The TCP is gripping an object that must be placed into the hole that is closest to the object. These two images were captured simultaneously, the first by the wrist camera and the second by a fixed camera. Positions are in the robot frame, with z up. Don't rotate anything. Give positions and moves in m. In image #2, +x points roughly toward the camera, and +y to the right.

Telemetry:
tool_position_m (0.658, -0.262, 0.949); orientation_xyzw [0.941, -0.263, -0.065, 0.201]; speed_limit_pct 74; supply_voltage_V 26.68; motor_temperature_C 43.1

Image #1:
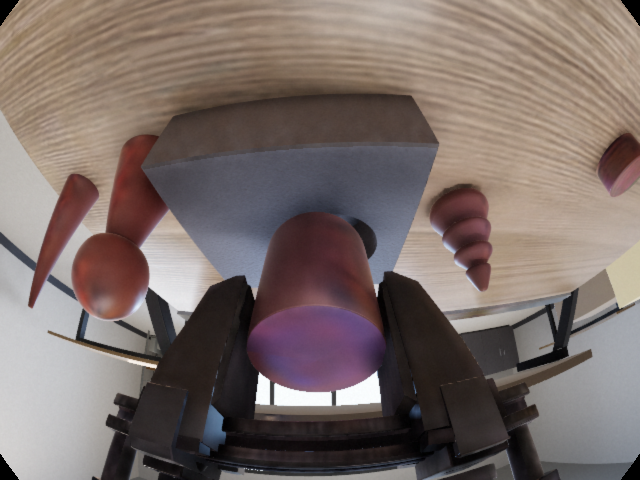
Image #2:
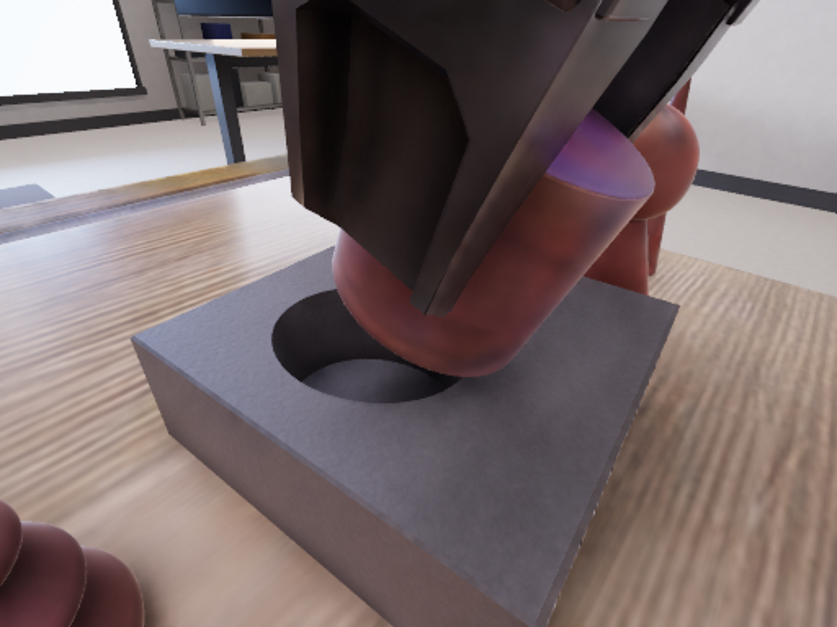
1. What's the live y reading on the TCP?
-0.262 m
